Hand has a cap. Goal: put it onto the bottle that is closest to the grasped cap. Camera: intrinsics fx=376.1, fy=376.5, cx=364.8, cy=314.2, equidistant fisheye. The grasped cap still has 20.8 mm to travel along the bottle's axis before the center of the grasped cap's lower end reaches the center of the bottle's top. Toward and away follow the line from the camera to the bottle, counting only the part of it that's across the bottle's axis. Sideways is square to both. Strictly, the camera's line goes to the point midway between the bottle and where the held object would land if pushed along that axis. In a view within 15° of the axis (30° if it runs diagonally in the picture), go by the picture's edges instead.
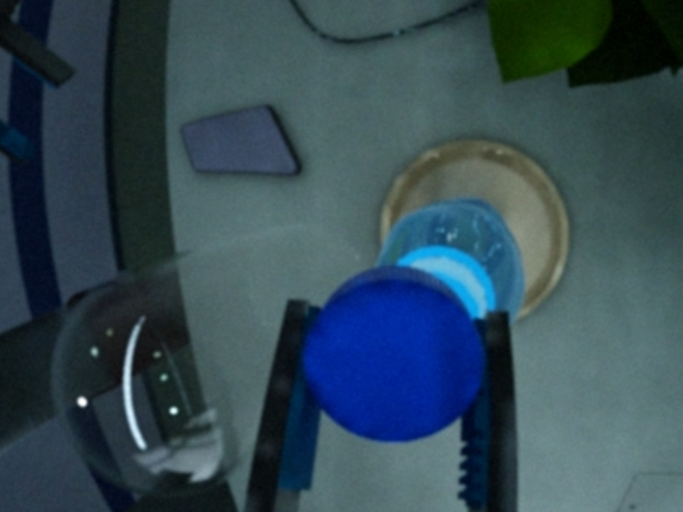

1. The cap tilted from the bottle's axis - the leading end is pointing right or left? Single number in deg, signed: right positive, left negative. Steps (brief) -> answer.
Leading end at (395, 338)
20 mm back along its center line: (392, 372)
If it were straight, that would be at (373, 372)
The difference has a component of 16.9 px right
At about 4.51 px/mm, that's 16.9 / 4.51 = 3.7 mm
Its tail end leans asin(3.7 / 20) = 11° that way, so its leading end points left
So: -11

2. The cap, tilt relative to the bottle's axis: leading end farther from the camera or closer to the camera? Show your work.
Leading end at (395, 338)
20 mm back along its center line: (392, 372)
If it were straight, that would be at (373, 372)
The difference has a component of 8.8 px closer to the camera
At about 3.82 px/mm, that's 8.8 / 3.82 = 2.3 mm
Its tail end leans asin(2.3 / 20) = 7° that way, so its leading end points farther from the camera
So: Farther
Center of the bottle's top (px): (429, 321)
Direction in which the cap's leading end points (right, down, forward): [0.10, -0.31, 0.94]
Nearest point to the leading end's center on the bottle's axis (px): (416, 347)
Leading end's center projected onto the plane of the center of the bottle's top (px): (411, 313)
